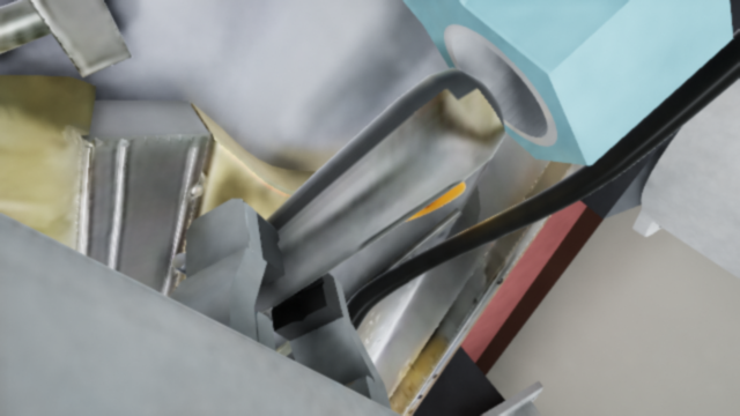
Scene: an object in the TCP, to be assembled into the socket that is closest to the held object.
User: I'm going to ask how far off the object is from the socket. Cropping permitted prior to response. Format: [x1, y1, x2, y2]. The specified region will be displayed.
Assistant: [180, 0, 530, 350]
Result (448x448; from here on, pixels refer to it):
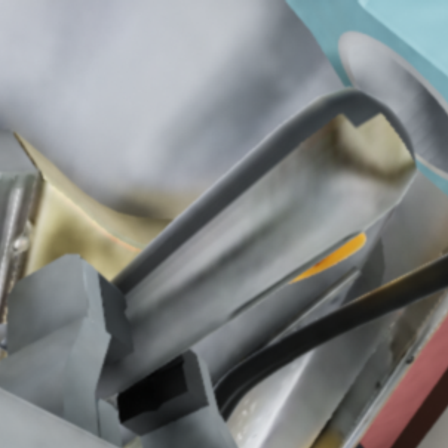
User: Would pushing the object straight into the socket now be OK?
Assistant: No. Swing the object's back end 4° down in the image and 5° closer to the camera, pivoting on its leading end. Move the object 4 mm closer to the camera. Then push it straight in.
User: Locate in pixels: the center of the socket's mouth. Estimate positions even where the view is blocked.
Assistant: [407, 112]
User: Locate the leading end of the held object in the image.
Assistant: [397, 119]
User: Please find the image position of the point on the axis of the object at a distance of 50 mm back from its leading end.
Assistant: [209, 266]
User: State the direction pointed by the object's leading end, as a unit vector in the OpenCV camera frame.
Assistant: [0.78, -0.61, -0.13]
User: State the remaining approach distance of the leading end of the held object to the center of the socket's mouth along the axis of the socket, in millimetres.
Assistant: 1 mm
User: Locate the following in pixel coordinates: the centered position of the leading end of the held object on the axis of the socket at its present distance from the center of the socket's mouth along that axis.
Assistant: [402, 117]
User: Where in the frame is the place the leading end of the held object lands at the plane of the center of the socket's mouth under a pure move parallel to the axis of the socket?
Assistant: [401, 115]
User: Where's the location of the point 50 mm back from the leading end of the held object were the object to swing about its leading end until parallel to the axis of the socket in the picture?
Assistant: [219, 282]
